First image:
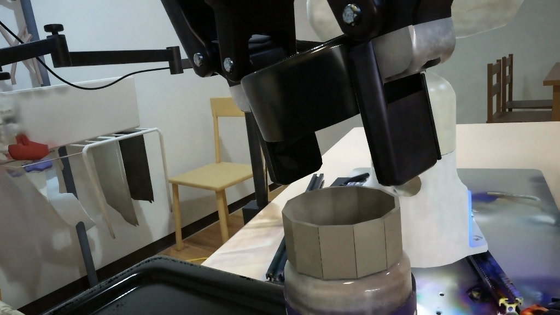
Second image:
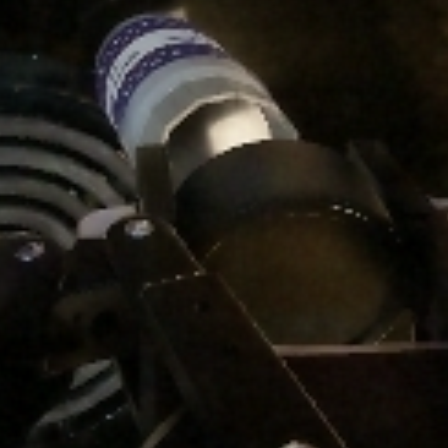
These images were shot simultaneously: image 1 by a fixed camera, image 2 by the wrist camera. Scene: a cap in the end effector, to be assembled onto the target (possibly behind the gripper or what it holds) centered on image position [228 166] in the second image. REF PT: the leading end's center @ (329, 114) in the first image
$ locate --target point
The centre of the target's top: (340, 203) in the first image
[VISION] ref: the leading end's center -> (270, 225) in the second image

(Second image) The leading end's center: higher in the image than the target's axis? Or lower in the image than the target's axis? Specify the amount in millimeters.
lower, 1.9 mm
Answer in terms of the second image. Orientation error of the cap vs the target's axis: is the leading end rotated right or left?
right
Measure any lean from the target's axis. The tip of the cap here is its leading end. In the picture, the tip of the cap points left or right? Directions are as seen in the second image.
right
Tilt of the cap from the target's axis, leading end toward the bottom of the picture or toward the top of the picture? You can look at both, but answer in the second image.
up
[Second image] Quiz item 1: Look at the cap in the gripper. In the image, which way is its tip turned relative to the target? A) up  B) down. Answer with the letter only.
A
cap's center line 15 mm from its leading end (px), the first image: (313, 69)
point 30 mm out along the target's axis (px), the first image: (332, 115)
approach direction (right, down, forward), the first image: [0.12, 0.97, 0.23]
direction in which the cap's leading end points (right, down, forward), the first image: [0.36, 0.90, 0.24]
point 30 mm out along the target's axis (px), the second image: (267, 216)
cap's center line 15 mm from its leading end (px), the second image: (284, 273)
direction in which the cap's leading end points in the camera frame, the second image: [-0.04, -0.47, 0.88]
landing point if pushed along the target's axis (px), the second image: (229, 173)
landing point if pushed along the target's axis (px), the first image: (337, 205)
